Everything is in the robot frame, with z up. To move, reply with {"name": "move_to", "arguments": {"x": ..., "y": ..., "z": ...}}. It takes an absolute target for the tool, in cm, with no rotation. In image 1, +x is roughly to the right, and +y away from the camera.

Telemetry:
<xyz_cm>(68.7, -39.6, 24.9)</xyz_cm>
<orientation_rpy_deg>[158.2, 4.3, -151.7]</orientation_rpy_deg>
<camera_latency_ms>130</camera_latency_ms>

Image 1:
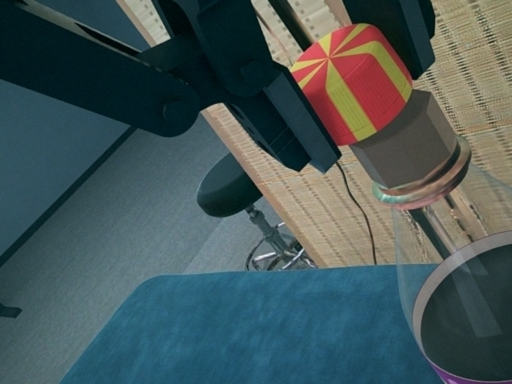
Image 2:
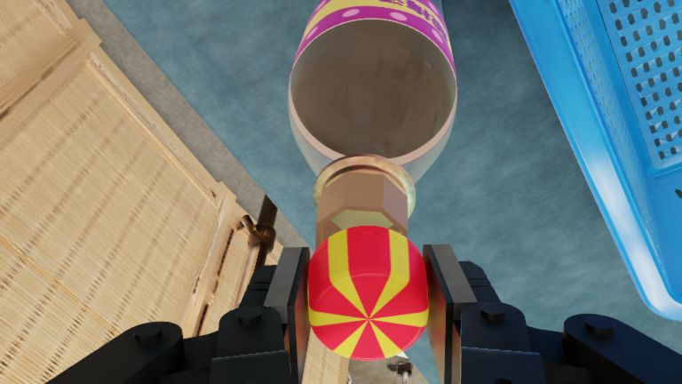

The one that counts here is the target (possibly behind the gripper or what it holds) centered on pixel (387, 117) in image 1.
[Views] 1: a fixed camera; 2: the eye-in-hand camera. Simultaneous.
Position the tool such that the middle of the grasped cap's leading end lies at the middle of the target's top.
{"name": "move_to", "arguments": {"x": 69.2, "y": -40.2, "z": 24.4}}
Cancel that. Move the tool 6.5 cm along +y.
{"name": "move_to", "arguments": {"x": 68.7, "y": -33.1, "z": 24.9}}
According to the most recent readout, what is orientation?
[158.2, 4.3, -151.7]
